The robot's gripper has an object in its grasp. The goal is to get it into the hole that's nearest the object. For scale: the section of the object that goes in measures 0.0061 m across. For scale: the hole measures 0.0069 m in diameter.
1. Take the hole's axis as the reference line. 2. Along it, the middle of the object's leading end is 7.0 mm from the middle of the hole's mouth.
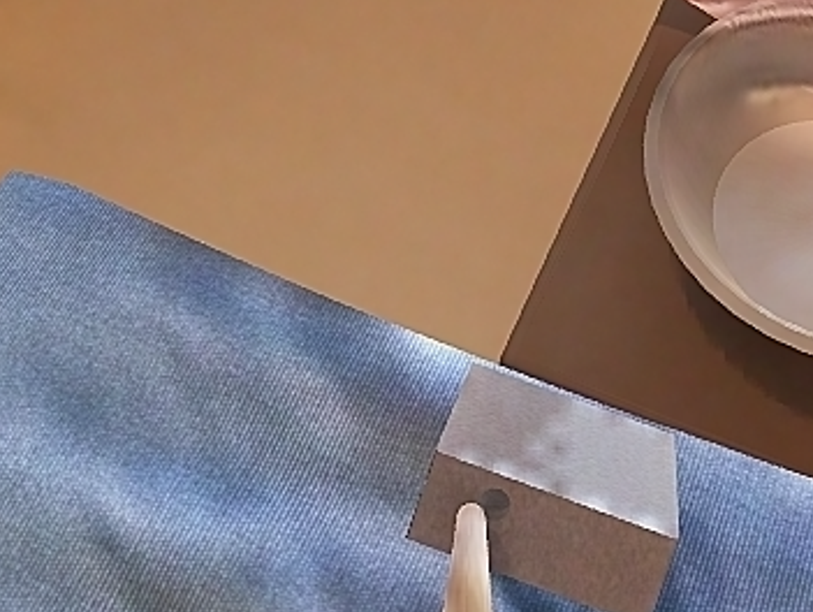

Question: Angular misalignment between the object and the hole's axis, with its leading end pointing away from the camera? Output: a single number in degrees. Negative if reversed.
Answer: +16

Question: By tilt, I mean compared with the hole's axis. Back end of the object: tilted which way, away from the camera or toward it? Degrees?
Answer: Toward the camera, 16°

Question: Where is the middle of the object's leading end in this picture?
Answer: (471, 516)

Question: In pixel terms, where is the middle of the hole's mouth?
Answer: (494, 504)

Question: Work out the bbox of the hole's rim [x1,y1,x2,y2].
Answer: [478, 488, 510, 520]

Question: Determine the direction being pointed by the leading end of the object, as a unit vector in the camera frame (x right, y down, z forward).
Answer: [-0.05, 0.22, 0.98]

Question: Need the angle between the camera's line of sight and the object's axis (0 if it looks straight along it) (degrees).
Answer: 8

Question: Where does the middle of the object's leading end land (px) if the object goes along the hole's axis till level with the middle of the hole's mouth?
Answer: (475, 503)
